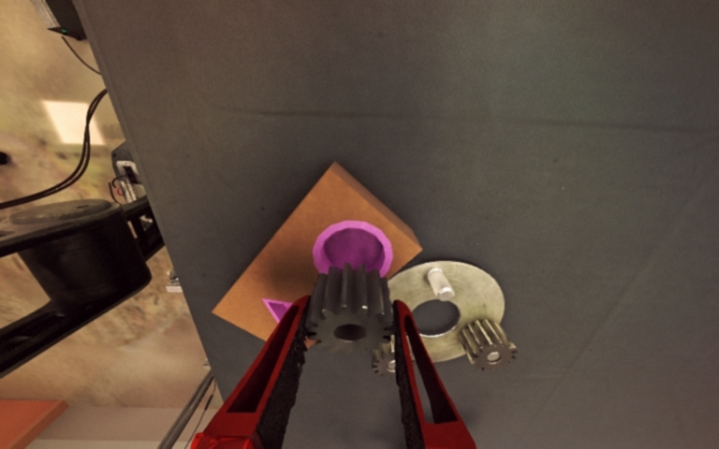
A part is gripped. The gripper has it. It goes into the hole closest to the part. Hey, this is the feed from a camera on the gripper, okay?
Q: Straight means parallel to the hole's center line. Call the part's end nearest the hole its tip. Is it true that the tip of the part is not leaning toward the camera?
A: No
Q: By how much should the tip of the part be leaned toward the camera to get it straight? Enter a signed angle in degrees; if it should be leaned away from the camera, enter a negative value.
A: -10.7°
